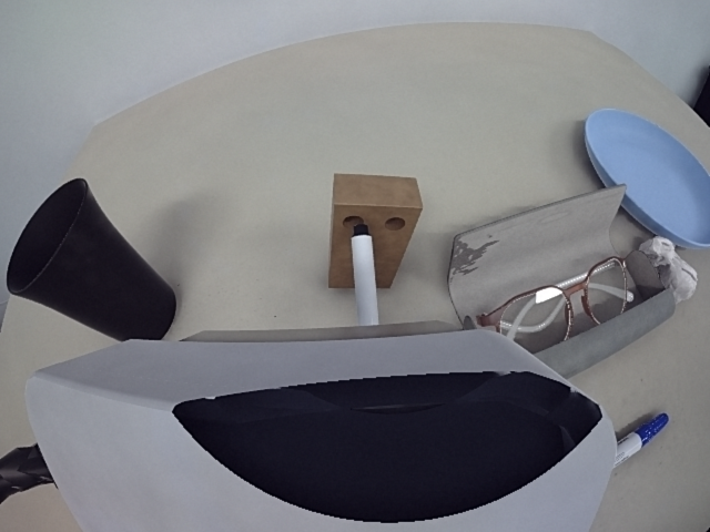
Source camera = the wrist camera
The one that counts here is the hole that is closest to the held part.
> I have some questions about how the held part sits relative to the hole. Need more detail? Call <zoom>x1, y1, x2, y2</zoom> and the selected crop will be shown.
<zoom>290, 200, 410, 320</zoom>
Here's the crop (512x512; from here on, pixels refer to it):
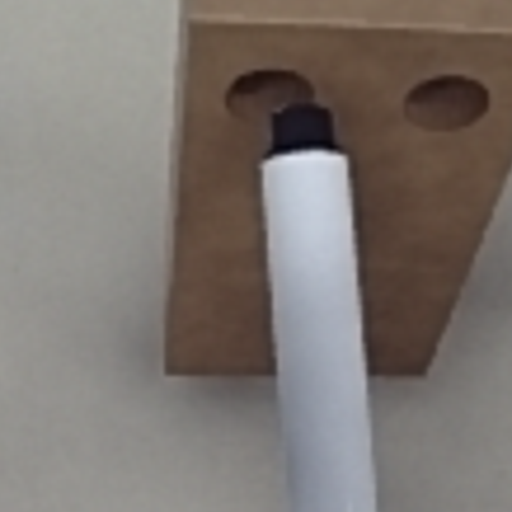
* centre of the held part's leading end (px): (300, 112)
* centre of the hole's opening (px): (269, 98)
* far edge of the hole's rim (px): (271, 126)
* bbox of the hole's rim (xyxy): [224, 68, 314, 126]
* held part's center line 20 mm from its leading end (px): (314, 291)
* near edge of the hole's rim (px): (267, 69)
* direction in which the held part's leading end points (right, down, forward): [-0.08, -0.98, 0.17]
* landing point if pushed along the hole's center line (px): (298, 85)
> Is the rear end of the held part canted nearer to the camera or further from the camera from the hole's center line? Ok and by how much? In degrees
22° further
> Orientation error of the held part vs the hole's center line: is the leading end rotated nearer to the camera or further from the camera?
nearer
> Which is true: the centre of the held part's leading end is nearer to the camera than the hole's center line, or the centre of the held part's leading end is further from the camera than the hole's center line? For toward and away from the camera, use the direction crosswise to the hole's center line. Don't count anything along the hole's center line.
nearer
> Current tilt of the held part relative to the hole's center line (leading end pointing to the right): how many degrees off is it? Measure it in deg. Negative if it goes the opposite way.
-1
